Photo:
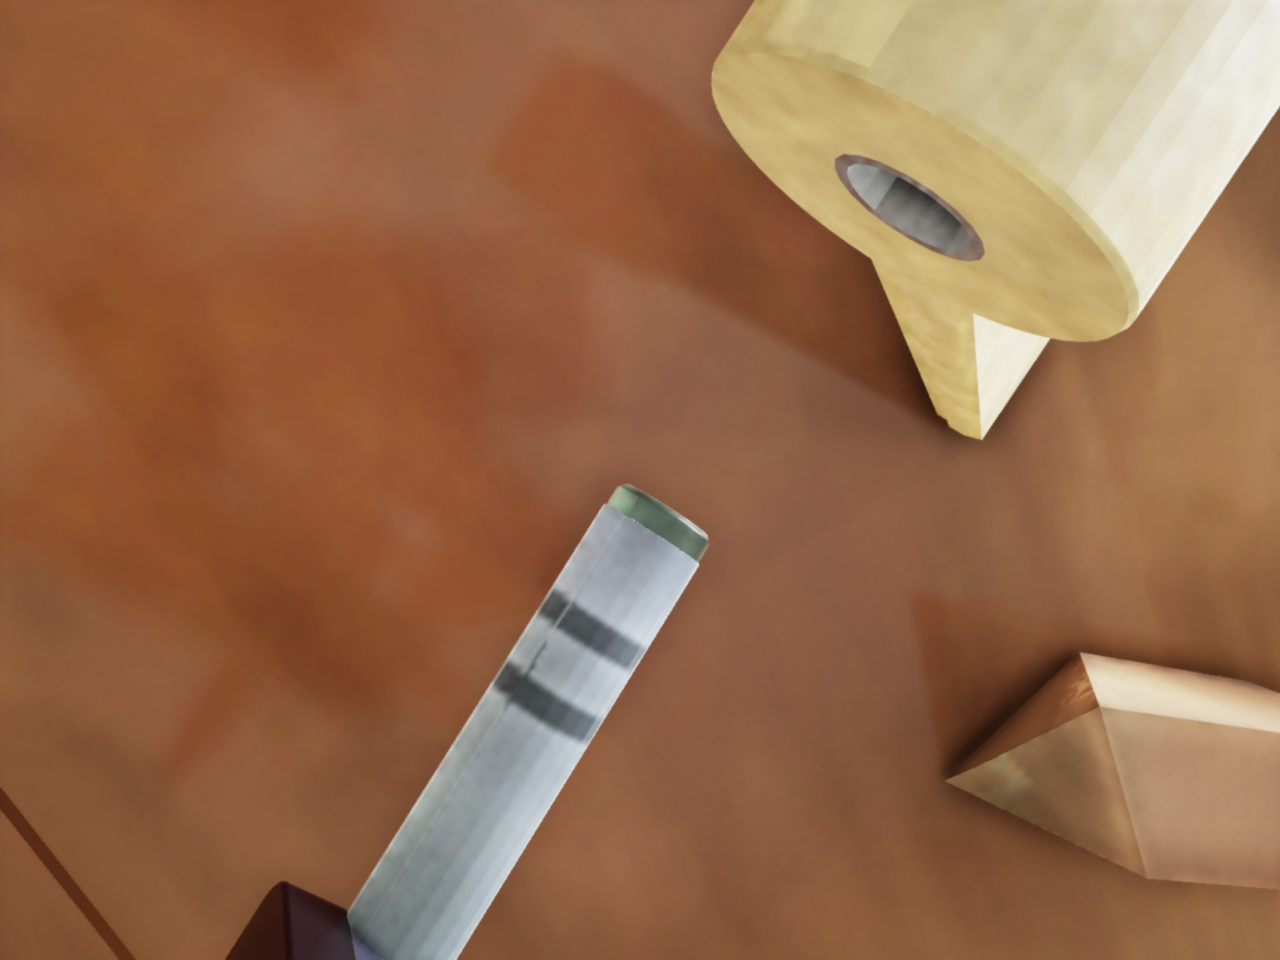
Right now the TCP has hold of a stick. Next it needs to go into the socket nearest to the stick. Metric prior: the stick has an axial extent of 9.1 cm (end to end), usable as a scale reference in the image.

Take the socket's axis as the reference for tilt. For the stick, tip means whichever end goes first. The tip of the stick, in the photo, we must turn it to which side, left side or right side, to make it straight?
right
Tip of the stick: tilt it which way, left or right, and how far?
2° to the right
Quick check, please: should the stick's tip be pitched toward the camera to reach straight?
Yes
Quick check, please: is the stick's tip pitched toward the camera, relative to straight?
No
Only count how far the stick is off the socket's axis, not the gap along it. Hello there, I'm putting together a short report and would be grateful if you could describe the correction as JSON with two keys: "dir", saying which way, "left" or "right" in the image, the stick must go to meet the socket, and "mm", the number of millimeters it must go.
{"dir": "right", "mm": 2}
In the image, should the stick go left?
No
